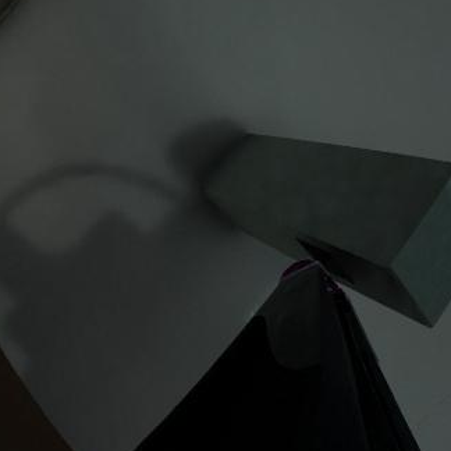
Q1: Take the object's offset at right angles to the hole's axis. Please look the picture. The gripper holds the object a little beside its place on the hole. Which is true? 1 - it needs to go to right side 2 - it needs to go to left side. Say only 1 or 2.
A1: 2
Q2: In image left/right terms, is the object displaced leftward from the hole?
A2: No
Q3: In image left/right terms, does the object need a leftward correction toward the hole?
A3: Yes
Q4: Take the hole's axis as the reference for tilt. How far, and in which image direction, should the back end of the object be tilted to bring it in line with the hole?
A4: 9° to the right
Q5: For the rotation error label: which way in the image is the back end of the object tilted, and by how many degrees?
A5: Left, 9°
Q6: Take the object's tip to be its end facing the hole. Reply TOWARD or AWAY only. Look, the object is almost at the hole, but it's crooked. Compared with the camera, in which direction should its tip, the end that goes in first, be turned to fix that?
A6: AWAY
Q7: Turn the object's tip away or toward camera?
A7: away
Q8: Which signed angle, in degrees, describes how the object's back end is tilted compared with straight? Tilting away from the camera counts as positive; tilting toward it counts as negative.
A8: +11°
